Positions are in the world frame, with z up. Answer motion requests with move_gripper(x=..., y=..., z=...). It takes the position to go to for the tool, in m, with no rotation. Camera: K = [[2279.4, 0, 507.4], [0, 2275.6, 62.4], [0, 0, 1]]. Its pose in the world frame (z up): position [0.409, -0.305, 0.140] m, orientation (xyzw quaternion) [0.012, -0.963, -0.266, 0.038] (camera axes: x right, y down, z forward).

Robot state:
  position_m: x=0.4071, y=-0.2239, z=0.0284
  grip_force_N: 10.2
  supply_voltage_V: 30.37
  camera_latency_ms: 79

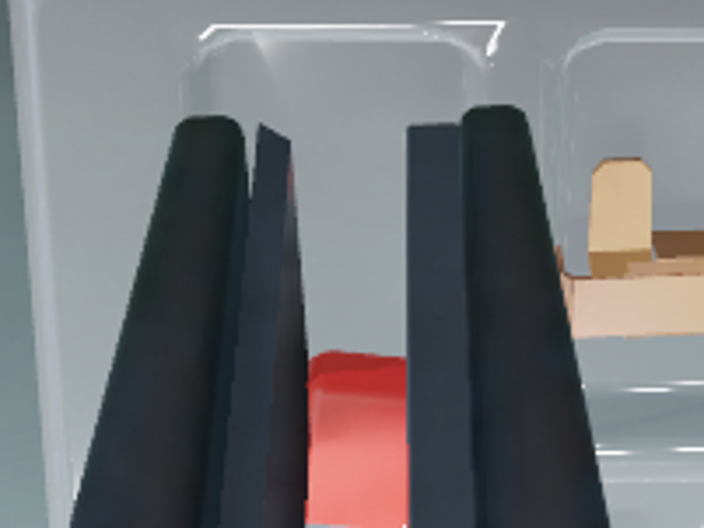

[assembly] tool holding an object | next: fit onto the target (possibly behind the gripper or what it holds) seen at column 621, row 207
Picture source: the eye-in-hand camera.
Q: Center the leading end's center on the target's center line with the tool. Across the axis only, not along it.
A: move_gripper(x=0.3882, y=-0.2243, z=0.0284)
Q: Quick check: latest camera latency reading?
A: 79 ms
